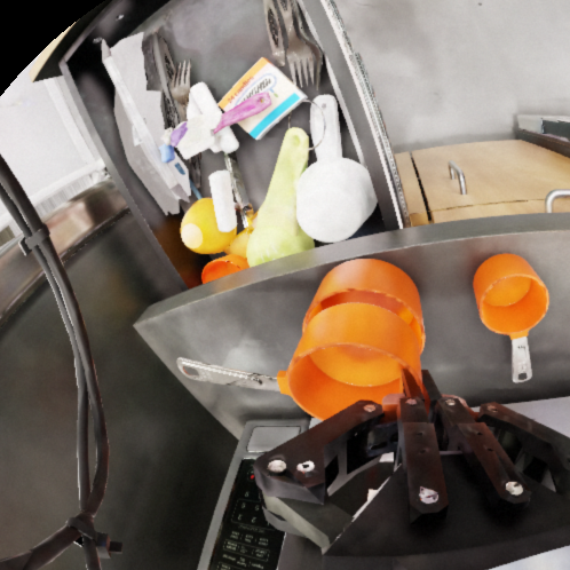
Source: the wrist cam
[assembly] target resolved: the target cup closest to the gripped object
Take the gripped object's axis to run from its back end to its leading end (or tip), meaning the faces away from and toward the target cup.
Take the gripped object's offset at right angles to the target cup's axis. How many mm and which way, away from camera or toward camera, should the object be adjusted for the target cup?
19 mm away from the camera.

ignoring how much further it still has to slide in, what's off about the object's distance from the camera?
it's too close

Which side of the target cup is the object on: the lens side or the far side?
the lens side
